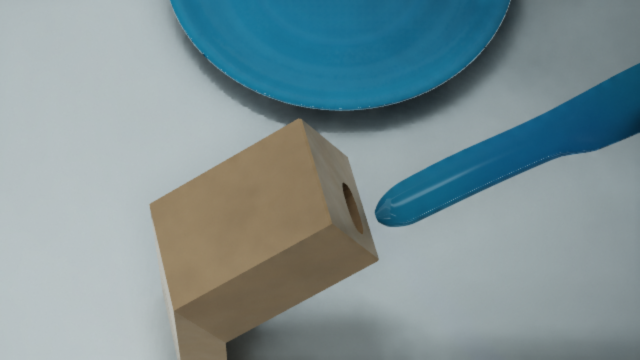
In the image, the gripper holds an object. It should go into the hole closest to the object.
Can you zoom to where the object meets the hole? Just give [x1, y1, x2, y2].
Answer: [280, 60, 580, 360]
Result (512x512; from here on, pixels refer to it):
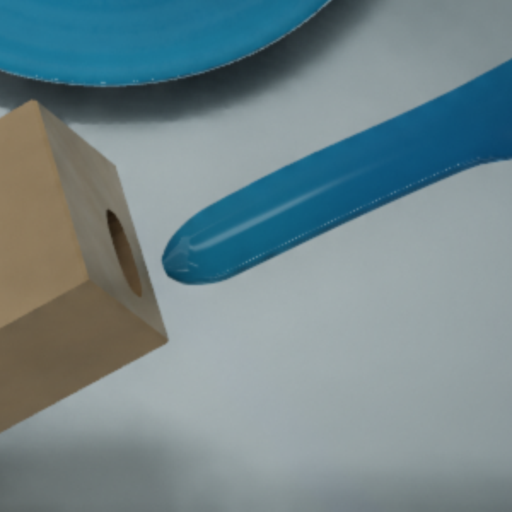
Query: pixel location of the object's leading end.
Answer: [165, 267]
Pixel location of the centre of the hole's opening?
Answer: [124, 252]
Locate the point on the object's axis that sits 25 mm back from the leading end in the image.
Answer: [327, 191]
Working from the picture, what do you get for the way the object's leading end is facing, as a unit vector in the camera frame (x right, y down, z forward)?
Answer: [-0.87, 0.42, 0.24]
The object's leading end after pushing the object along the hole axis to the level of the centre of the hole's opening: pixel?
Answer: [154, 273]
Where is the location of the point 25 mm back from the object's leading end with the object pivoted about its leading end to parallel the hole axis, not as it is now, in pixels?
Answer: [320, 183]
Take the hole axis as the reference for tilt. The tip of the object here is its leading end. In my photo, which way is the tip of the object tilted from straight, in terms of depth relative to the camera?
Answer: Toward the camera
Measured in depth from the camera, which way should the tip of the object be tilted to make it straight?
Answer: Away from the camera
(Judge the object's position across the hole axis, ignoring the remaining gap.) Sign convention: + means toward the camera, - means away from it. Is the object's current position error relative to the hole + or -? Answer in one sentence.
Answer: The error is -.
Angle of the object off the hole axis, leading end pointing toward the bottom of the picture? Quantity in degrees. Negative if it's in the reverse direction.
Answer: -3.3
